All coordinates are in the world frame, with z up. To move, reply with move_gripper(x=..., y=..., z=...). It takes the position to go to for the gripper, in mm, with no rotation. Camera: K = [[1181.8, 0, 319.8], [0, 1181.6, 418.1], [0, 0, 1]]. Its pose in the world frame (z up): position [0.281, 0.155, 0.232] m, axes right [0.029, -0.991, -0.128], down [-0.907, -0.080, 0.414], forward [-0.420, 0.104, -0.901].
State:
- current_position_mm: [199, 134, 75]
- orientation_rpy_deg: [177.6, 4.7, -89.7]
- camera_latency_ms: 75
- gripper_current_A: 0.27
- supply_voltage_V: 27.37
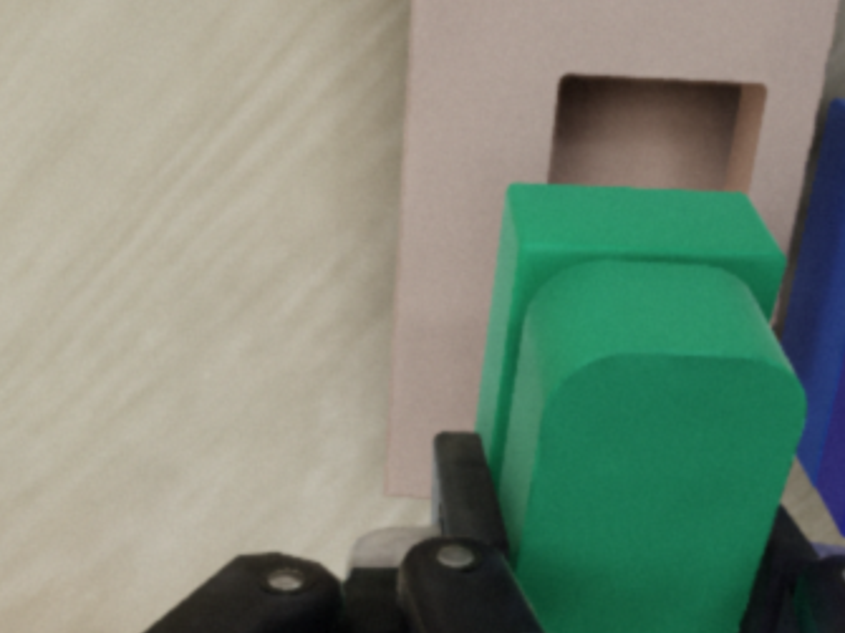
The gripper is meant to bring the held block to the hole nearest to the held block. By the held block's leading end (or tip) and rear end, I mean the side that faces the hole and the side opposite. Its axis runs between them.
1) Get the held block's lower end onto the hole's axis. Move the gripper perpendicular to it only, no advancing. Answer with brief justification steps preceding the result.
Now at [199, 134, 75]
Move by [6, -10, 0]
x: 199 + 6 = 205
y: 134 - 10 = 124
z: 75 + 0 = 75
Final answer: move_gripper(x=205, y=124, z=75)

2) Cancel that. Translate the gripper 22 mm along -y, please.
move_gripper(x=199, y=112, z=75)
